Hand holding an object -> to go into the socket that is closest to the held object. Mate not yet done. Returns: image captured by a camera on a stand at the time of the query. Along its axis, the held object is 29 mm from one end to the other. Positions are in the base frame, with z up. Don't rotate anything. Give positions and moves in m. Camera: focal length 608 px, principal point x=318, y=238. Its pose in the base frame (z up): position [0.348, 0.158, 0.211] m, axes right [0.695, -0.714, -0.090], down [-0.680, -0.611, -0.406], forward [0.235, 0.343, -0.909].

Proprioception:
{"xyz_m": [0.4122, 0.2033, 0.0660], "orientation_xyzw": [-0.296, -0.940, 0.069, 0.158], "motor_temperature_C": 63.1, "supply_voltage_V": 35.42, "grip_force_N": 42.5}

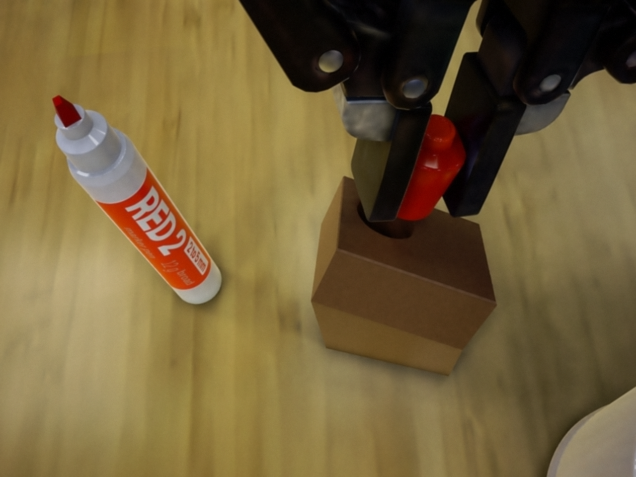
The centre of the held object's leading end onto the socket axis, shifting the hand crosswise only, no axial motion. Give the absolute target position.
[0.4118, 0.2059, 0.0663]
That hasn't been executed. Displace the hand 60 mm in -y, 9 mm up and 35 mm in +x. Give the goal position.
[0.4472, 0.1433, 0.0750]
